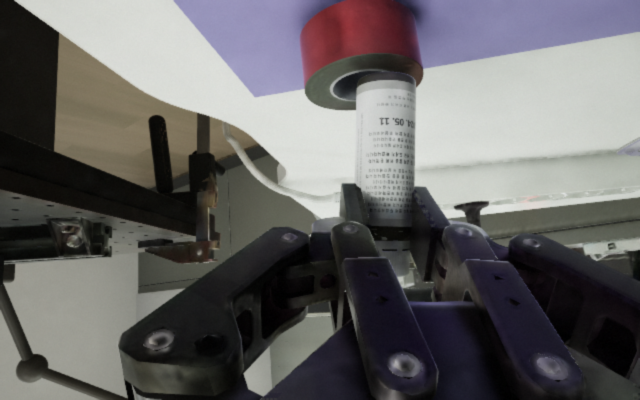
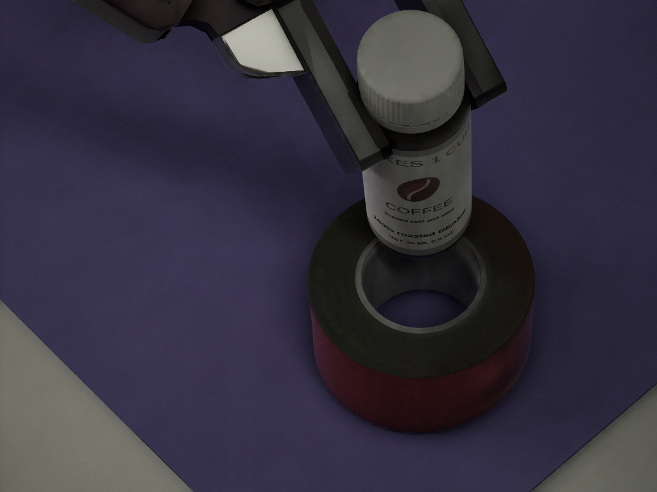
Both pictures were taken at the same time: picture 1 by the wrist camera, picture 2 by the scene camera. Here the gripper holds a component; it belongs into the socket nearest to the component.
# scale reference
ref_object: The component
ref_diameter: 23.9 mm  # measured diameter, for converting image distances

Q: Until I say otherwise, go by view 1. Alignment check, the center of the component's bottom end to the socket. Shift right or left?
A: left
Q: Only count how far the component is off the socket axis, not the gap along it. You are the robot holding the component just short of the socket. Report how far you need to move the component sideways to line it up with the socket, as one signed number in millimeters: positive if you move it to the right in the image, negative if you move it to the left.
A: -9.6 mm
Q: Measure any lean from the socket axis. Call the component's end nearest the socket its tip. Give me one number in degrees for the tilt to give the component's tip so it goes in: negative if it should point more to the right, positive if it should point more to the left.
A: +8°
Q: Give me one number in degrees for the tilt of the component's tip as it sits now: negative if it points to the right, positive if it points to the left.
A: -8°
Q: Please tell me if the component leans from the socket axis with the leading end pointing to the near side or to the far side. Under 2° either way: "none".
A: near side
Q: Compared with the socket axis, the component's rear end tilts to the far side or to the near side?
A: far side
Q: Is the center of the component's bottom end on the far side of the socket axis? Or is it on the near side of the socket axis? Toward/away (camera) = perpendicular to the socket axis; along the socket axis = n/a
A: near side
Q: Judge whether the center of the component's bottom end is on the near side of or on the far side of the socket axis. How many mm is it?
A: near side, 10.8 mm
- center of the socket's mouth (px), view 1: (363, 86)
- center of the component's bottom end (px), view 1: (386, 80)
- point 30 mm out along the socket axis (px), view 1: (371, 151)
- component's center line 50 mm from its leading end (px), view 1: (383, 203)
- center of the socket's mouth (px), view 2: (421, 276)
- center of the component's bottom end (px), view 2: (419, 213)
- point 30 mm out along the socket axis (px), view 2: (419, 200)
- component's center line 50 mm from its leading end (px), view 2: (413, 117)
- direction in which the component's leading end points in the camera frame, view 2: [0.06, 0.39, 0.92]
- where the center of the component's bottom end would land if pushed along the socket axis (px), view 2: (419, 224)
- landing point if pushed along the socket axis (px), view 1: (385, 70)
